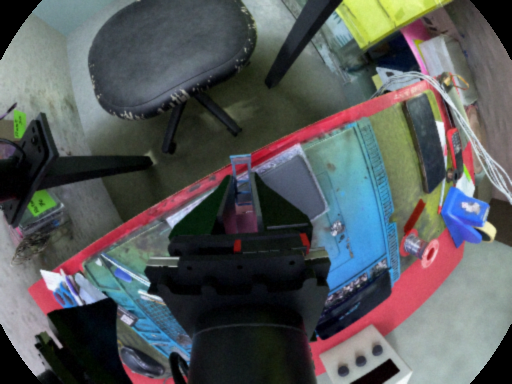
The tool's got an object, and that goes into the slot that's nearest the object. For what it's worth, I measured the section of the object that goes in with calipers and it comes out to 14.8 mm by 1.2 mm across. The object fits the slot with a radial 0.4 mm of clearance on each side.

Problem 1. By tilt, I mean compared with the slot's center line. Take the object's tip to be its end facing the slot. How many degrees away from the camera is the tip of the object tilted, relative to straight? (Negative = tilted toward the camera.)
9°
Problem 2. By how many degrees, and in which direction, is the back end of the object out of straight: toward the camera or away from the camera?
9°, toward the camera
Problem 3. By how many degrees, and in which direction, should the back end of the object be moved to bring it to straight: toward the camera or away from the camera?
9°, away from the camera
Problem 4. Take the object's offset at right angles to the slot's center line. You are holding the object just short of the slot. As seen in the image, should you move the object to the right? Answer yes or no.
Yes
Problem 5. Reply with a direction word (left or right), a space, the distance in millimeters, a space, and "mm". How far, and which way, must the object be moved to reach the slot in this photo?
right 5.9 mm
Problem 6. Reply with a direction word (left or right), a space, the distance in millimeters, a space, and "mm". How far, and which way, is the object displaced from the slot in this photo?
left 5.9 mm
